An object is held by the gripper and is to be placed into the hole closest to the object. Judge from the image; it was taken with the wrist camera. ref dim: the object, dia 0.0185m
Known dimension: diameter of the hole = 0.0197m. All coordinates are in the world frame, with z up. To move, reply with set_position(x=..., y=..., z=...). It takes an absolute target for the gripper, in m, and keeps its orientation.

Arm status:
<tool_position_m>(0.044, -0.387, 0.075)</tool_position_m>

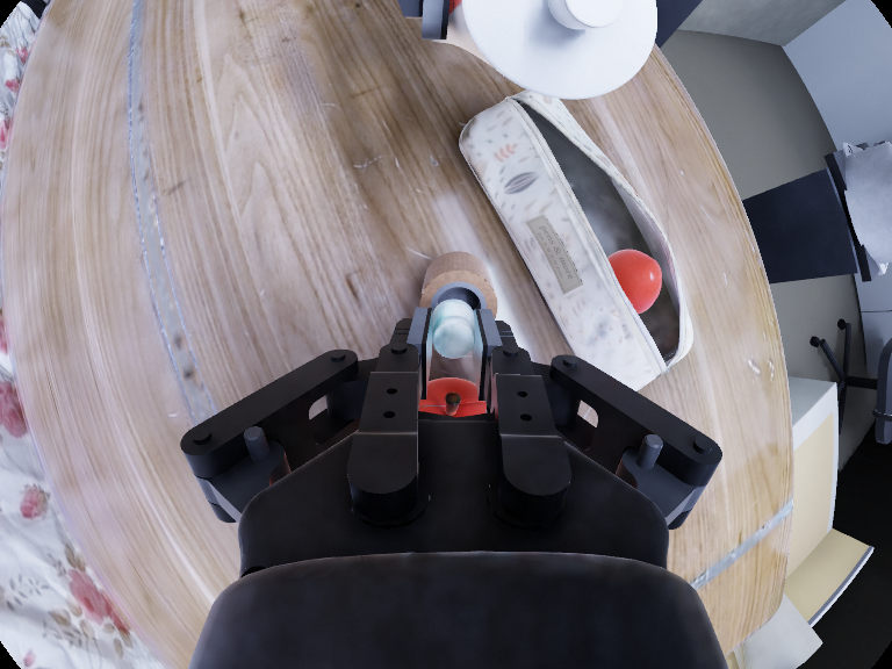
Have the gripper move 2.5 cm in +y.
set_position(x=0.044, y=-0.362, z=0.075)
